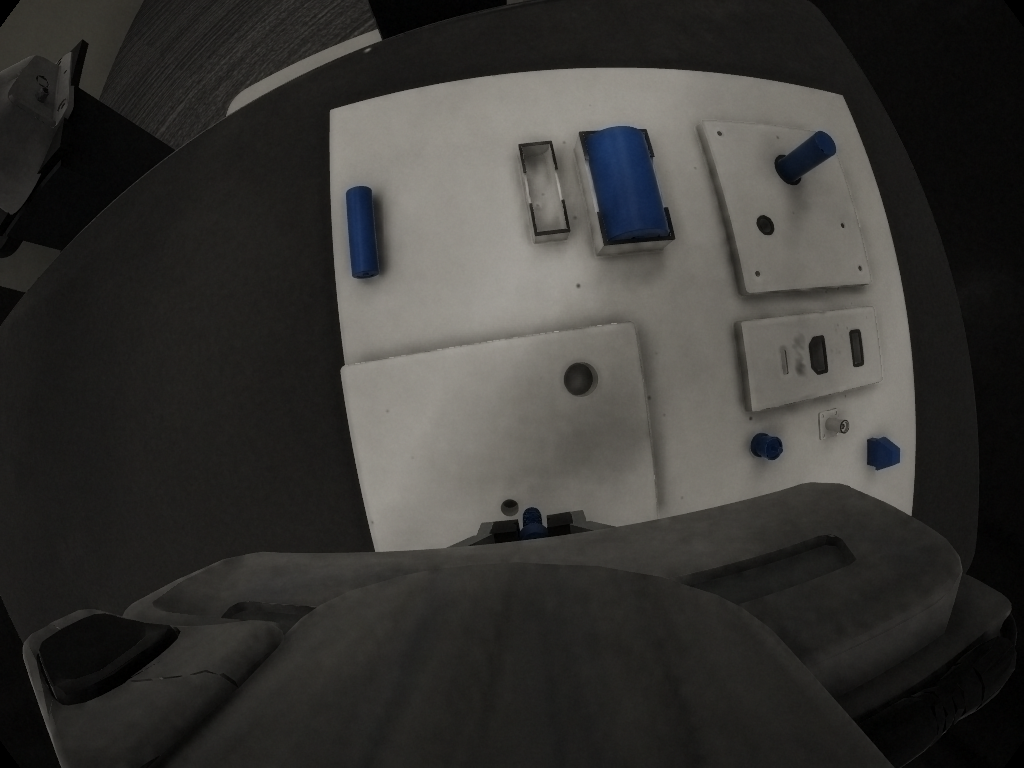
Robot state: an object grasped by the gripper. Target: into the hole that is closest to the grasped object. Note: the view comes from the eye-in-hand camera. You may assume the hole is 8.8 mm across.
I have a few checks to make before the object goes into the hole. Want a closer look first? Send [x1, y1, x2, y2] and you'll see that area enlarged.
[480, 460, 590, 570]
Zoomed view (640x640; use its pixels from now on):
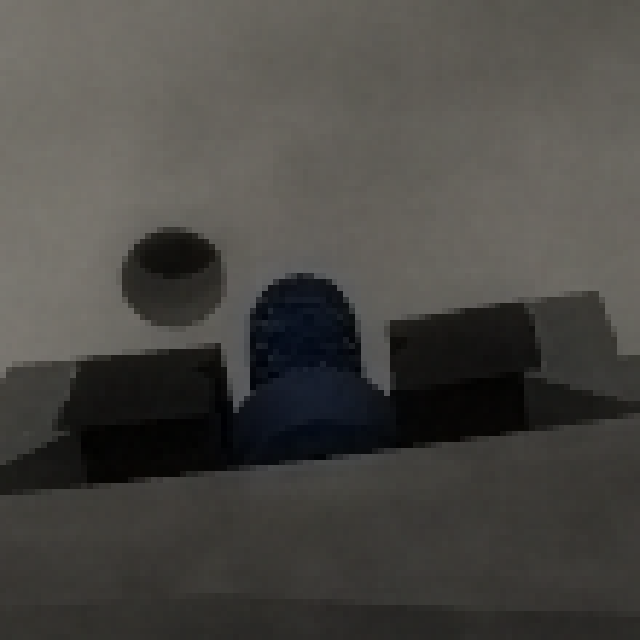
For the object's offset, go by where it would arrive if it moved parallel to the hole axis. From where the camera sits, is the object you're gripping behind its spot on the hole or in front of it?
In front
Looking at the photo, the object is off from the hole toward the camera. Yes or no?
Yes
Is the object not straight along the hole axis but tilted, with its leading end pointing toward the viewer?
Yes
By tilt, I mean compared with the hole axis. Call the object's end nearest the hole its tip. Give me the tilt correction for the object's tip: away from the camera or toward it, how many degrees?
Away from the camera, 6.2°
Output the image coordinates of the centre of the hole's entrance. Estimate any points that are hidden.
[173, 279]
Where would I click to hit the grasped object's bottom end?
[302, 322]
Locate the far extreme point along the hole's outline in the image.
[177, 327]
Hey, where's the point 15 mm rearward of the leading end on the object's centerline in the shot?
[313, 410]
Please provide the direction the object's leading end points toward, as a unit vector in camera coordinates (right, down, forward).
[-0.01, -0.13, 0.99]
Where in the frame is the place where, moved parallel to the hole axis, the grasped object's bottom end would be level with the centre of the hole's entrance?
[289, 230]
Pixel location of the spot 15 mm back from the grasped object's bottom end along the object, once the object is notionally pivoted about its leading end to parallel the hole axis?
[311, 390]
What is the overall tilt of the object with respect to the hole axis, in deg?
6.2 degrees
